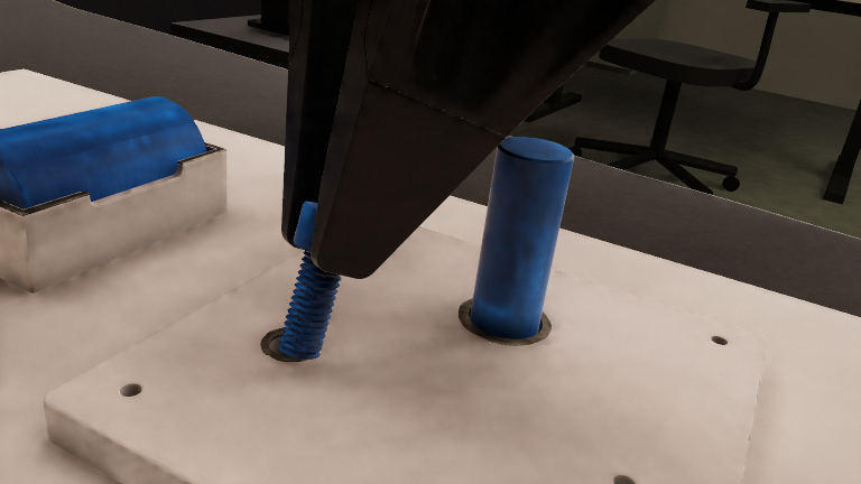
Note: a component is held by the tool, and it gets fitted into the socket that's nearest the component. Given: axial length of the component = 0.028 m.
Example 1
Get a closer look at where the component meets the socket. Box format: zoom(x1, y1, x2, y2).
zoom(210, 210, 460, 460)
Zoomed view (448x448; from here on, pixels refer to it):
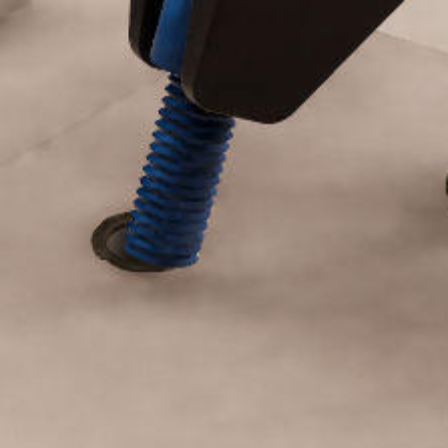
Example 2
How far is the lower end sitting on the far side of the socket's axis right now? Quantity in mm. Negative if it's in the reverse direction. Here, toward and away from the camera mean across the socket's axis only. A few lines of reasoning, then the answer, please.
Lower end at (159, 252), socket at (146, 240)
Gap along the axis ≈ 4.1 mm
Pushed straight in, it lands at (158, 284)
Its miss has a component of 43.7 px nearer to the camera
Scale that way ≈ 5.16 px/mm
Offset = 43.7 / 5.16 = 8.5 mm
Answer: -8.5
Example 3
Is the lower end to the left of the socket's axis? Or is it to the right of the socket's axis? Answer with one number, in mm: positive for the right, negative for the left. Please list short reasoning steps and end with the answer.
Lower end at (159, 252), socket at (146, 240)
Gap along the axis ≈ 4.1 mm
Pushed straight in, it lands at (158, 284)
Its miss has a component of 13.3 px to the right
Scale that way ≈ 9.16 px/mm
Offset = 13.3 / 9.16 = 1.5 mm
Answer: +1.5
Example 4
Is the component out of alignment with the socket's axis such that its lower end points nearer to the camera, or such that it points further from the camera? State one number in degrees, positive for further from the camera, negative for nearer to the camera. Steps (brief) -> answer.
If it were straight, the component would be seen about 56° from end-on
It's seen about 72° from end-on
Its rear end leans 72 - 56 = 16° further from the camera, so its lower end points nearer to the camera
Answer: -16
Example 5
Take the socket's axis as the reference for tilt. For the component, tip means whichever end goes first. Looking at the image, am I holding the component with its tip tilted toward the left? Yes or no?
Yes
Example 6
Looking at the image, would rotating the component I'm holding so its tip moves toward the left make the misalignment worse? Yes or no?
Yes
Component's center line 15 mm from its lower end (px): (195, 120)
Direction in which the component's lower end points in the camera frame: [-0.27, 0.95, 0.13]
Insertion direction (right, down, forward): [-0.11, 0.90, 0.42]
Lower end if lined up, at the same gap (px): (147, 210)
